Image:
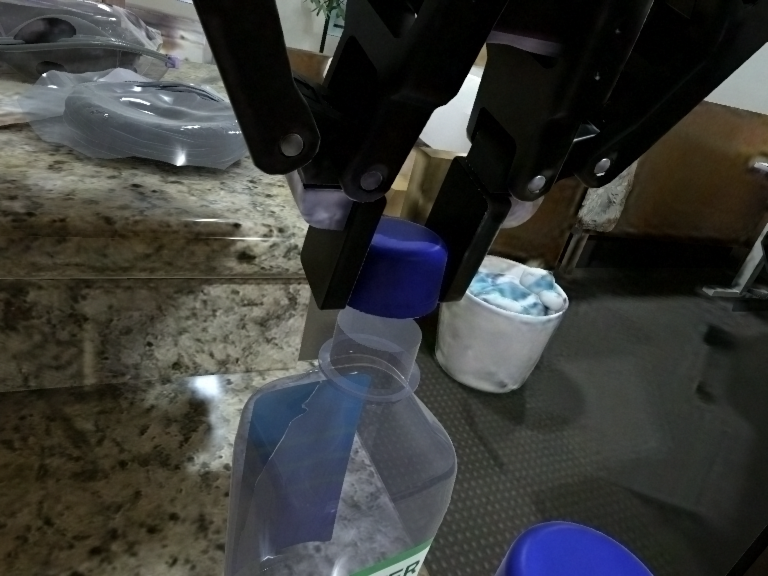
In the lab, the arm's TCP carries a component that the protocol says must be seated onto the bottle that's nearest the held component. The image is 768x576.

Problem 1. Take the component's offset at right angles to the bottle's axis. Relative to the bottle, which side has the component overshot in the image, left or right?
Left

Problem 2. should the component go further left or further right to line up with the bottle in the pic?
further right

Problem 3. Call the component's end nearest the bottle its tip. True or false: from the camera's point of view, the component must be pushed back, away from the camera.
True

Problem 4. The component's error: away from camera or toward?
Toward the camera.

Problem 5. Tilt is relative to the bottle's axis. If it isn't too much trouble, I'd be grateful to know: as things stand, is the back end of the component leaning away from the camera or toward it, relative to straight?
Away

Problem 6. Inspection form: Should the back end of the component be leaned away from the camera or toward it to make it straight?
The back end should be leaned 2° toward the camera.

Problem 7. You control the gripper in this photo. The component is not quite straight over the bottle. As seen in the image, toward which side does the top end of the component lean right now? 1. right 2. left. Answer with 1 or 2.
2

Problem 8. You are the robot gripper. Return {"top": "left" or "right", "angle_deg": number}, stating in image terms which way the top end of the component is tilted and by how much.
{"top": "left", "angle_deg": 3}

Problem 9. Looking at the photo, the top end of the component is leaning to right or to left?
left
